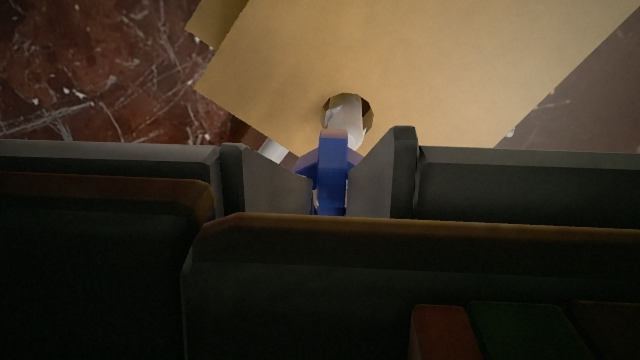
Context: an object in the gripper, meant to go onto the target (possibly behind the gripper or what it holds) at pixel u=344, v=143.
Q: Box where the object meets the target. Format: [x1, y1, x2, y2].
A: [220, 60, 420, 260]
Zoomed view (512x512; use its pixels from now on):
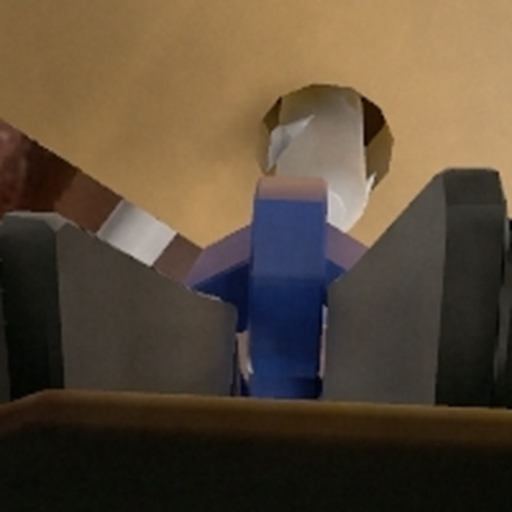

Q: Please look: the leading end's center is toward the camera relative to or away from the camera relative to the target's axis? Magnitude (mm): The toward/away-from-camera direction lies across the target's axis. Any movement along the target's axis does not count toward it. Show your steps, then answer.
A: Leading end at (289, 331), target at (319, 212)
Gap along the axis ≈ 15.4 mm
Pushed straight on, it lands at (292, 247)
Its miss has a component of 35.9 px away from the camera
Scale that way ≈ 8.93 px/mm
Offset = 35.9 / 8.93 = 4.0 mm
Final answer: Away, 4.0 mm

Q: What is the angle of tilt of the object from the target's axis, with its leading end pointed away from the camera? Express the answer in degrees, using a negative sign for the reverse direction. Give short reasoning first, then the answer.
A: If it were straight, the object would be seen about 32° from end-on
It's seen about 19° from end-on
Its rear end leans 32 - 19 = 13° toward the camera, so its leading end points away from the camera
Final answer: 13

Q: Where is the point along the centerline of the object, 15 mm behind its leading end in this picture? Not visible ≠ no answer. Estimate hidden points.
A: (284, 392)

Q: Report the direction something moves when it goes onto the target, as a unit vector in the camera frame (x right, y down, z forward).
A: [0.04, -0.52, 0.85]

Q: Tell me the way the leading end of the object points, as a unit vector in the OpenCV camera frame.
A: [0.05, -0.31, 0.95]
